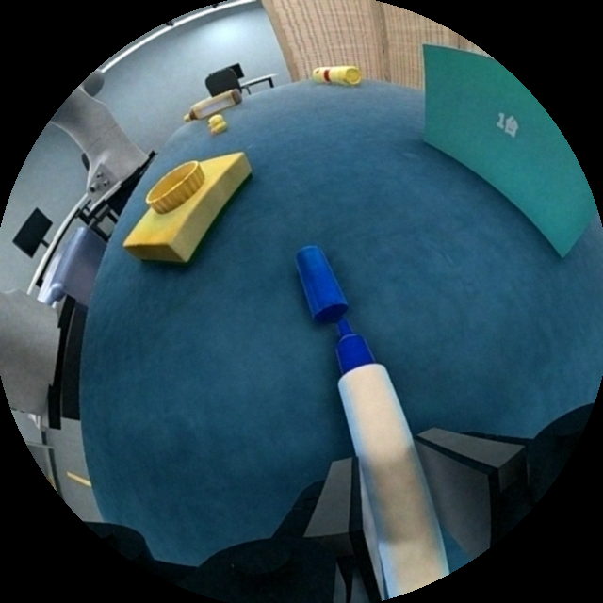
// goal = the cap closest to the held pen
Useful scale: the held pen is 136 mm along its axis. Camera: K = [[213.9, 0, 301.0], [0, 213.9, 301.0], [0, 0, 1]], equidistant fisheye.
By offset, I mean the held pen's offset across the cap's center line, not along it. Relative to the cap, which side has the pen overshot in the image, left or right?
Right
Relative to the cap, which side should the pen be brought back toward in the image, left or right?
Left
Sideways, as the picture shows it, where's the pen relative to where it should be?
Too far right
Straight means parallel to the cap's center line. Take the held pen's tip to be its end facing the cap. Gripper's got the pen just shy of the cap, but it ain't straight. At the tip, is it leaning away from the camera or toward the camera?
Away
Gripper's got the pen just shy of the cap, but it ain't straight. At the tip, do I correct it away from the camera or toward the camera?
Toward
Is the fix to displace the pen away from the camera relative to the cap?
Yes
